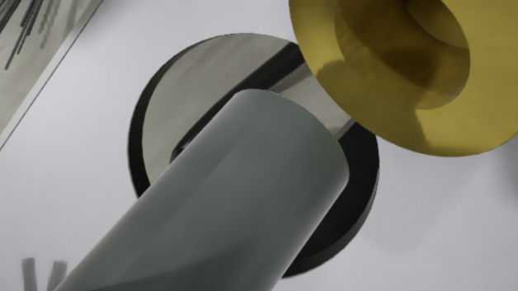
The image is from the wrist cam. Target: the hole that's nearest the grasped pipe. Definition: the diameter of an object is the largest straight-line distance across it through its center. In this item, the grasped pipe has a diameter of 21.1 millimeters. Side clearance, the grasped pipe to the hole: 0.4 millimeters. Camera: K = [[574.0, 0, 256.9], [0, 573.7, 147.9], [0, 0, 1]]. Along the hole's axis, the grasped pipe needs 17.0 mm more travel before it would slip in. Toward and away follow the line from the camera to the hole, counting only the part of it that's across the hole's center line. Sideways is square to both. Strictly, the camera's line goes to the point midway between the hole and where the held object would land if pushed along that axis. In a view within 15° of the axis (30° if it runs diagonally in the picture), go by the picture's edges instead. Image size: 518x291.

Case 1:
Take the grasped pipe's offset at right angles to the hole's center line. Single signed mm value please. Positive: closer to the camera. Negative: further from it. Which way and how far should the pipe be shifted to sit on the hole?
12
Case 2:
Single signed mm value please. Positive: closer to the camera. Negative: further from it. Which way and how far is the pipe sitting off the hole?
-12
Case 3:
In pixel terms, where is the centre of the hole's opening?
(397, 46)
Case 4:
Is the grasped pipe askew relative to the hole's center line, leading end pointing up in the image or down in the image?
Up
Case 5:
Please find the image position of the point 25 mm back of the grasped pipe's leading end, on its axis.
(180, 275)
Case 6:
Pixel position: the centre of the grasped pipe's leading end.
(287, 143)
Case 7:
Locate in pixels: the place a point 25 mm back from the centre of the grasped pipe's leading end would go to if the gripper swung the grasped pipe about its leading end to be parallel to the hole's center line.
(164, 259)
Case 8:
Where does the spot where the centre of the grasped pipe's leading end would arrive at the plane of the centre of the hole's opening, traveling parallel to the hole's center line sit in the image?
(353, 80)
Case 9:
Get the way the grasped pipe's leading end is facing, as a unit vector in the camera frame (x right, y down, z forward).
[0.57, -0.68, 0.46]
